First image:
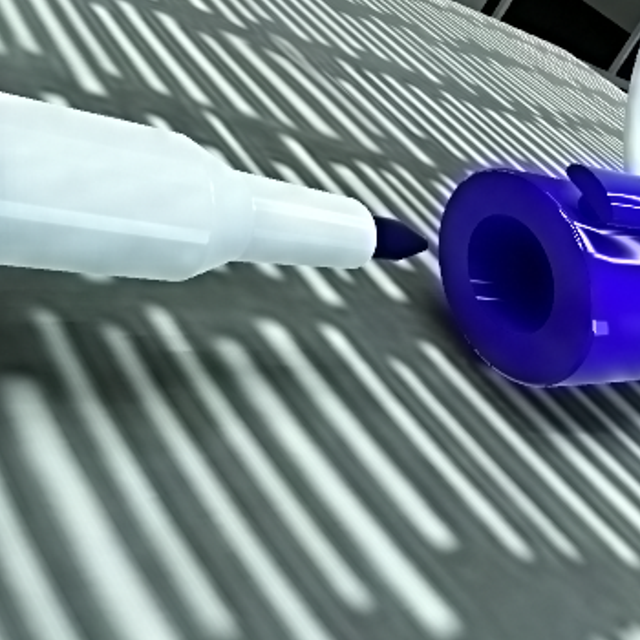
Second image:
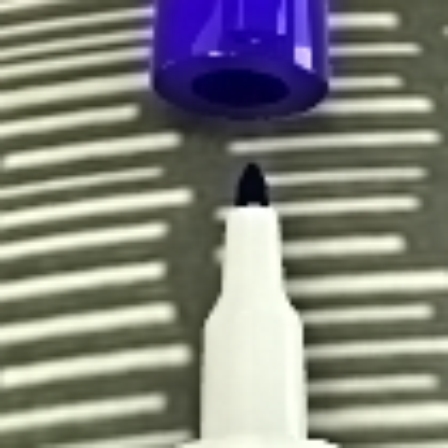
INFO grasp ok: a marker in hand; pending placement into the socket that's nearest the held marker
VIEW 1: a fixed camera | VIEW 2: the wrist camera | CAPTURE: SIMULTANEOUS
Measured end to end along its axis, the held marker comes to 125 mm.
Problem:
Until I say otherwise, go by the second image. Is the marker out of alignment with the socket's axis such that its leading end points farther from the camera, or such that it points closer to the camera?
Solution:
farther
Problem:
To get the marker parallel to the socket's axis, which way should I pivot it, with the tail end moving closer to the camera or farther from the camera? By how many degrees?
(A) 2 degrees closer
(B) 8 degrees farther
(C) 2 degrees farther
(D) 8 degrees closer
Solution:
C
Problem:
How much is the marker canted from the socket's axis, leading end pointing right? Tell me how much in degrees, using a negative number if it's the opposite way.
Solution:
-1
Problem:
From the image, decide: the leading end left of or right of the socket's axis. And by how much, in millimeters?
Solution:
1.5 mm right
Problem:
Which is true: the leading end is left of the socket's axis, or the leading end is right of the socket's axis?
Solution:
right
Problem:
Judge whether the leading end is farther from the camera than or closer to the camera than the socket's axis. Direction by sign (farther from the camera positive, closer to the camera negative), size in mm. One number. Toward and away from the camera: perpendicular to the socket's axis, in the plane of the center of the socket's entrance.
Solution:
-3.1
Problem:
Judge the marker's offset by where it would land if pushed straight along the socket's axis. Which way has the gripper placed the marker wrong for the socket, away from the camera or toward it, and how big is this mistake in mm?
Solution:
Toward the camera, 3.1 mm.
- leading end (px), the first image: [427, 244]
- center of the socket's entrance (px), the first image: [510, 274]
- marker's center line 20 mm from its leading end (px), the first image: [206, 210]
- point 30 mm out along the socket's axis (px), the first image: [217, 247]
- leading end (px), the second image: [251, 161]
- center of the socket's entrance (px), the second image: [240, 87]
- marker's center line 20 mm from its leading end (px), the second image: [253, 306]
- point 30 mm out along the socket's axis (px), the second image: [237, 294]
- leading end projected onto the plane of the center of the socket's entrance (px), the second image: [252, 74]
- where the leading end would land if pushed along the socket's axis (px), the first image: [537, 256]
